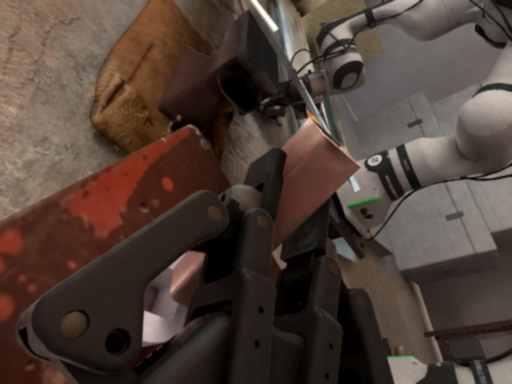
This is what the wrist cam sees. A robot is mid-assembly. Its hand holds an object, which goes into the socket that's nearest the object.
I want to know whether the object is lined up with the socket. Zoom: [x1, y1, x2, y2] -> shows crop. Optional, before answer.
[100, 190, 270, 360]
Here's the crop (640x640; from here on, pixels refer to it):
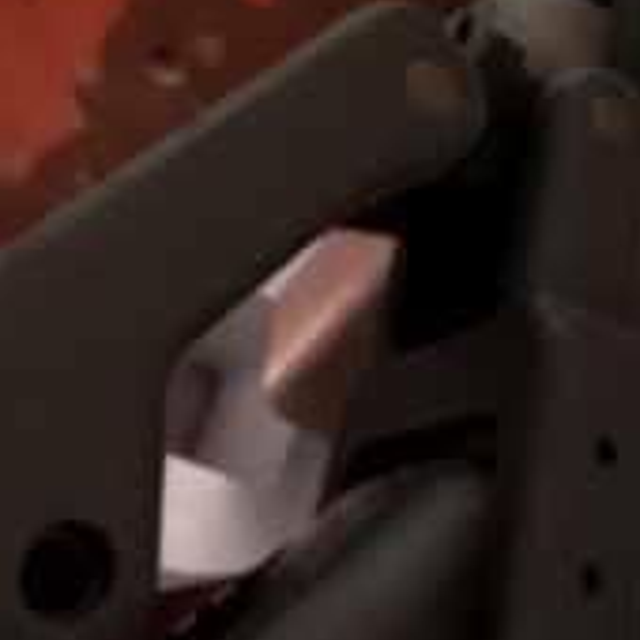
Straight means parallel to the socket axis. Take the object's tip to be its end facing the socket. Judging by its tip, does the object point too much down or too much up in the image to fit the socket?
down
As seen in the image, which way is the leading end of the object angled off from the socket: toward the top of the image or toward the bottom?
bottom
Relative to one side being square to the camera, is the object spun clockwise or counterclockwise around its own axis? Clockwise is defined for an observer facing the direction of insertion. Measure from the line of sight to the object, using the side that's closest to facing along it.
Counterclockwise
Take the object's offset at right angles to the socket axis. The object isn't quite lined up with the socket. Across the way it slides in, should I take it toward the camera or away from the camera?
toward
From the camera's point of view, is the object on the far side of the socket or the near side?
The far side
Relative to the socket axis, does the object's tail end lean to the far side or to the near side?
Far side
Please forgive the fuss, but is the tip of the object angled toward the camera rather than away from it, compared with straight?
Yes
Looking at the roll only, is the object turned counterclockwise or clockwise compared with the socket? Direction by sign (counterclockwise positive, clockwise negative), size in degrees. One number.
-2
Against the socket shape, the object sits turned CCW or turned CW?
CW
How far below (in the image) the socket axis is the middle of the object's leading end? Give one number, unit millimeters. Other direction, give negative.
6.6
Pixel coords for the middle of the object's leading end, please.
(342, 376)
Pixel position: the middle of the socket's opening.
(226, 374)
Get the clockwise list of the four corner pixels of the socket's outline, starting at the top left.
(181, 257), (327, 323), (273, 493), (109, 432)
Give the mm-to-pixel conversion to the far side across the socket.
6.8
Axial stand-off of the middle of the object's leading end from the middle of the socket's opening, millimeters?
9.0 mm
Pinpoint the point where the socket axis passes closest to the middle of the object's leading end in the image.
(254, 361)
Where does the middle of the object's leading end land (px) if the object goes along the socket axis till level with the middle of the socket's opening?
(312, 387)
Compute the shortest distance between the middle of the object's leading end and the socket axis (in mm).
13.5
